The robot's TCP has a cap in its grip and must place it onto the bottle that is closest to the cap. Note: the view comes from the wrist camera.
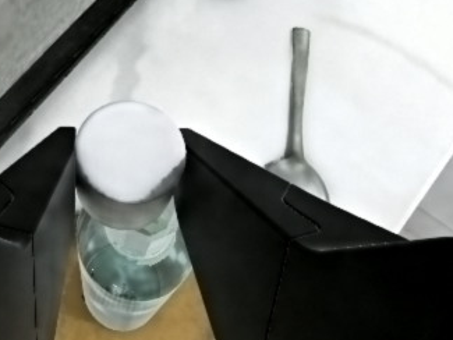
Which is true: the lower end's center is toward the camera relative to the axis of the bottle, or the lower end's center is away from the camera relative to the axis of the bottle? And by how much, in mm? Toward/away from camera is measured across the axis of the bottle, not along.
away, 2.5 mm
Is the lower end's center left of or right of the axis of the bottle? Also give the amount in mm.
left, 6.6 mm
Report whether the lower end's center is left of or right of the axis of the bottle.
left
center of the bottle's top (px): [146, 204]
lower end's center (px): [123, 182]
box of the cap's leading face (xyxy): [75, 138, 171, 230]
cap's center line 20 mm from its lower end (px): [129, 149]
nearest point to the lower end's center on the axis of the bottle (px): [148, 199]
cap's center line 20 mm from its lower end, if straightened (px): [128, 148]
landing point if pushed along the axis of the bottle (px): [122, 188]
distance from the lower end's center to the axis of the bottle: 7.1 mm
